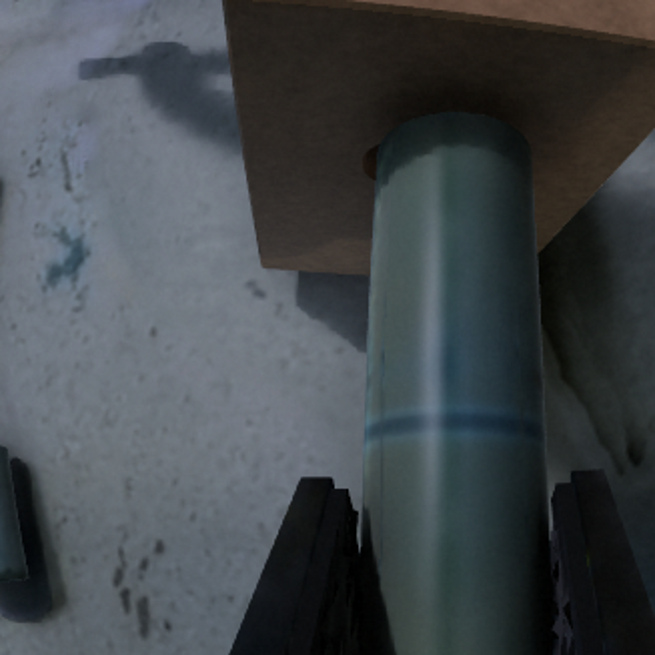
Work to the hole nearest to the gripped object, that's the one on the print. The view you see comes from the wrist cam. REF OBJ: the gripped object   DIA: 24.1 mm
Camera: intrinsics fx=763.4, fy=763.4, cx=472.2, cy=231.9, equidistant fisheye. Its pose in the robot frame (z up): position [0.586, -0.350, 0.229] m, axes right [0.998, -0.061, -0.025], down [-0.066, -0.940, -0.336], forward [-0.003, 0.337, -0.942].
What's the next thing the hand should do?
Tilt the gripped object's back end 8.0 deg away from the camera, pivoting on its leading end. Shift the gripped object 4 mm left and 14 mm away from the camera. Then slide it straight in.

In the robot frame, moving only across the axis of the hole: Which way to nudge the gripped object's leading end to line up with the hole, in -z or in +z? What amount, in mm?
-z, 14 mm

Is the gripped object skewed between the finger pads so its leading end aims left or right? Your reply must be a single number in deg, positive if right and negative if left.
0.9

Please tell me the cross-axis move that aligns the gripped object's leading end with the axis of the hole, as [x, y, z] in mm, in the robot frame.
[-4.5, 0.3, -13.8]

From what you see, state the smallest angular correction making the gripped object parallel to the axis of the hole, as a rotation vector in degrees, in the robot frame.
[8, 0, -1]

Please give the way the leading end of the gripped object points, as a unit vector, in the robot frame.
[0.05, 0.99, -0.14]

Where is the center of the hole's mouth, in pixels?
[433, 166]

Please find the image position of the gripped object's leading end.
[454, 155]

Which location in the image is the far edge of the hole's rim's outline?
[433, 194]

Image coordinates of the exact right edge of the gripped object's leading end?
[531, 156]

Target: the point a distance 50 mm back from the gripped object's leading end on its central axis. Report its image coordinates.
[455, 479]

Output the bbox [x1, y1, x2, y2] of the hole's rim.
[362, 134, 504, 194]

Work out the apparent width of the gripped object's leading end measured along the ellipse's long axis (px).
153 px

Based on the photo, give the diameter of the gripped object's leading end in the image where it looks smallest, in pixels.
85 px

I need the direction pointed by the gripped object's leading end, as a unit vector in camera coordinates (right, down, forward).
[-0.01, -0.89, 0.46]

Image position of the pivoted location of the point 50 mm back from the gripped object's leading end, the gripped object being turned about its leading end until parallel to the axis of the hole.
[452, 483]

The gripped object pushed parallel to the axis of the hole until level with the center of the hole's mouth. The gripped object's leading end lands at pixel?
[454, 130]

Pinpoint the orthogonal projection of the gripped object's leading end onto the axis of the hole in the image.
[432, 189]
